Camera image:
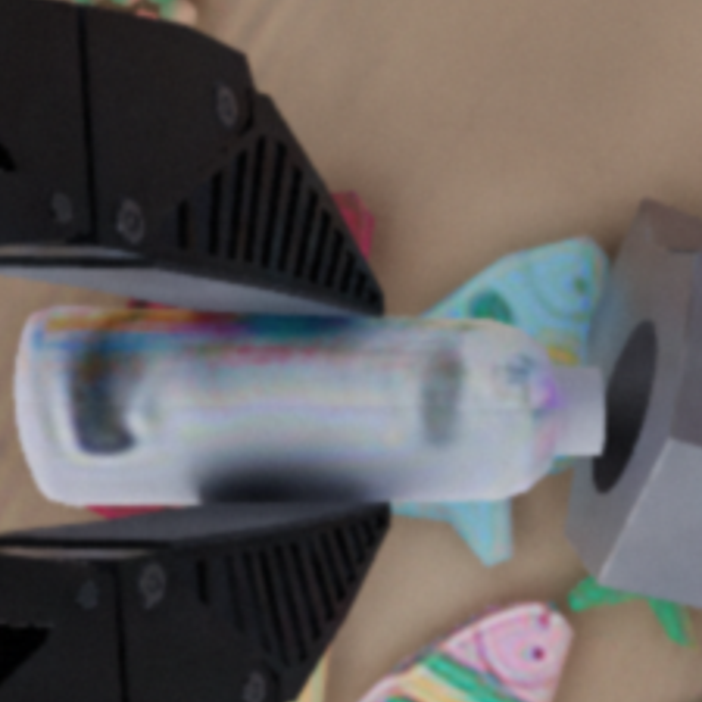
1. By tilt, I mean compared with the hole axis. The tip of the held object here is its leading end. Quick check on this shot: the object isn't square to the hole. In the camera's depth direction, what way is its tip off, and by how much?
Toward the camera, 5°
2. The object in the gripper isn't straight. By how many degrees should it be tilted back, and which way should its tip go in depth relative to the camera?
5°, tip away from the camera
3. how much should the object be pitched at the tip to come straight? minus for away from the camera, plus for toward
-5°
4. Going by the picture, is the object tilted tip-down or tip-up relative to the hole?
tip-up
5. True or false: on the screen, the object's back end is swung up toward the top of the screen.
False
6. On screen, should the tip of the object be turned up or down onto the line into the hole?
down
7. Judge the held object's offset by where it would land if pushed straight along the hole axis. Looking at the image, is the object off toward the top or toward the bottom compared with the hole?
It's off toward the bottom of the image.
